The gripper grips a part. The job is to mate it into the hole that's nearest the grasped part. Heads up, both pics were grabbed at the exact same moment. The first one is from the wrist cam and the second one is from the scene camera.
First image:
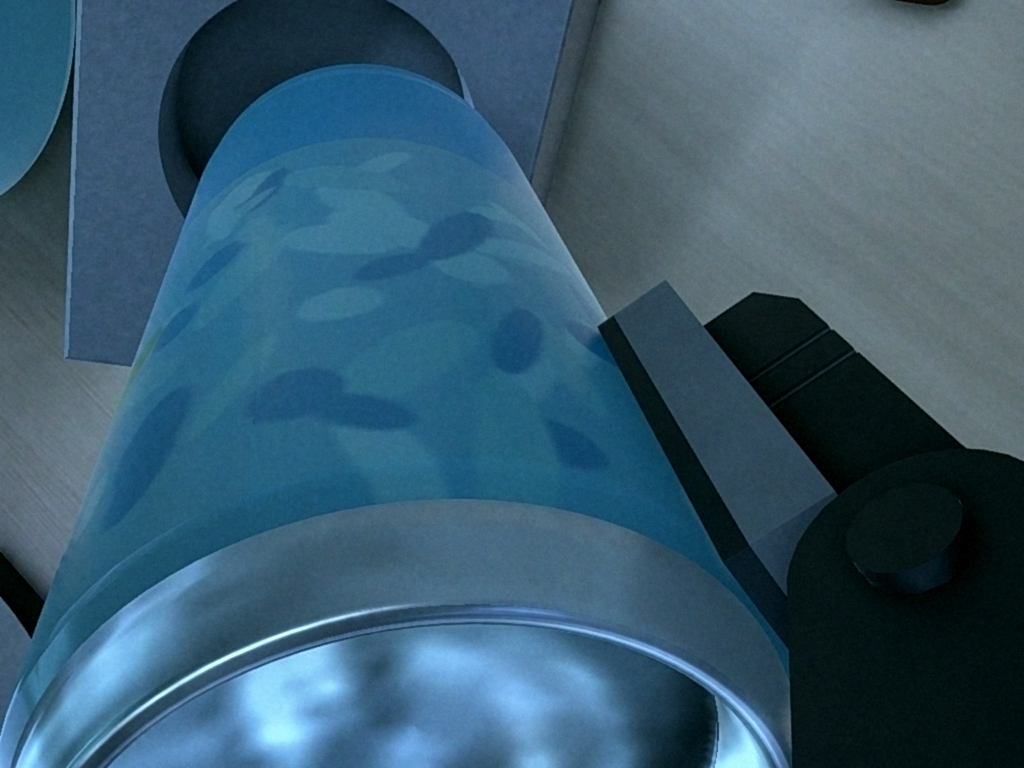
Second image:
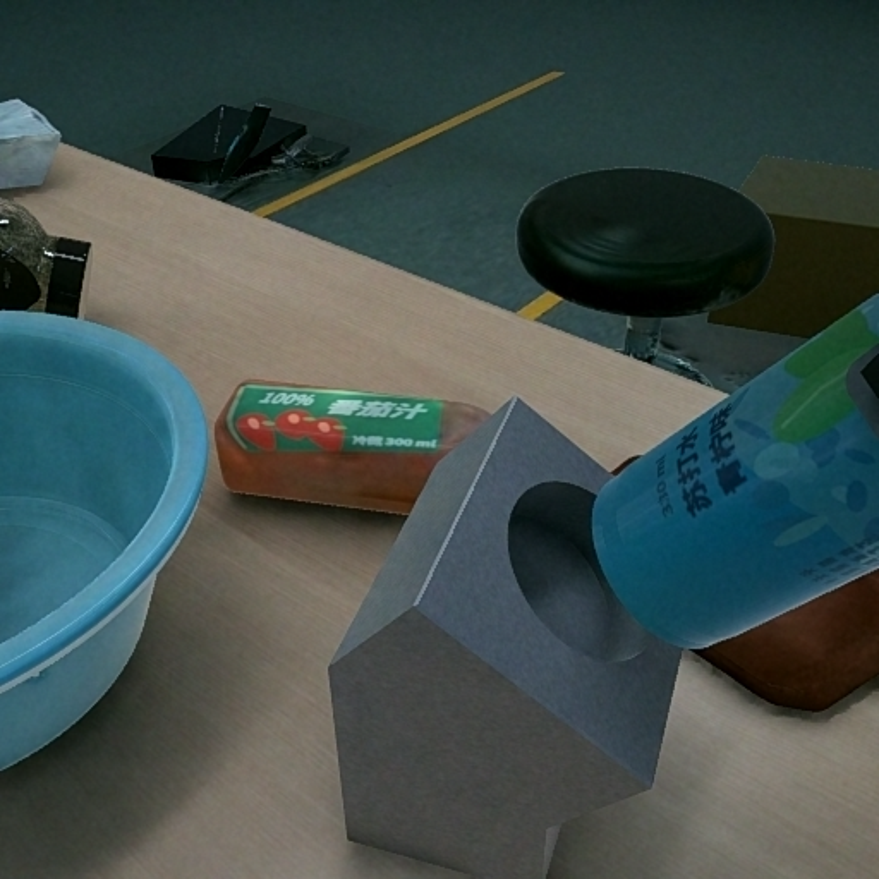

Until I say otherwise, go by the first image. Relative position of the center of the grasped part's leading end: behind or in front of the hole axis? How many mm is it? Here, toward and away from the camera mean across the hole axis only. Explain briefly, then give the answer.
The first image: leading end at [366, 226], hole at [322, 149]
The second image: leading end at [663, 558], hole at [586, 567]
Let g be the gap along the axis, d the offset away from the first image's camera, and s the offset to the right in the first image
s ≈ 7.1 mm
In the first image it looks 11.3 mm out along the axis: 0.26 g + 0.96 d - 0.07 s = 11.3
In the second image it looks 18.8 mm out along the axis: 0.76 g - 0.52 d + 0.39 s = 18.8
Solving: g = 24.9 mm, d = 5.5 mm
Answer: behind, 5.5 mm
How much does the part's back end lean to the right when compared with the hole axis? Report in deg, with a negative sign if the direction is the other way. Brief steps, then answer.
Leading end at [366, 226]
50 mm back along its center line: [380, 367]
If it were straight, that would be at [375, 366]
The difference has a component of 4.1 px to the right
At about 8.54 px/mm, that's 4.1 / 8.54 = 0.5 mm
Its back end leans asin(0.5 / 50) = 1° that way, so its leading end points to the left
Answer: 1
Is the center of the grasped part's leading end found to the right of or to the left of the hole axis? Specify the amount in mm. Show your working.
Leading end at [366, 226], hole at [322, 149]
Gap along the axis ≈ 25.0 mm
Pushed straight in, it lands at [362, 180]
Its miss has a component of 39.8 px to the right
Scale that way ≈ 5.63 px/mm
Offset = 39.8 / 5.63 = 7.1 mm
Answer: right, 7.1 mm
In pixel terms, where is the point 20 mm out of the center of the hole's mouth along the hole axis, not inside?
[320, 183]
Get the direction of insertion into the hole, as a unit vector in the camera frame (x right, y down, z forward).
[-0.15, -0.47, 0.87]
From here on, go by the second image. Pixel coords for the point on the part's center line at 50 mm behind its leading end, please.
[811, 473]
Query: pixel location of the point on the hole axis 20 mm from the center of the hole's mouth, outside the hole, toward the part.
[633, 538]
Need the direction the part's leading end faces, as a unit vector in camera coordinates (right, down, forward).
[-0.55, 0.48, 0.68]
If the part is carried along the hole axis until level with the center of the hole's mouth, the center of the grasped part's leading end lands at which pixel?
[603, 594]
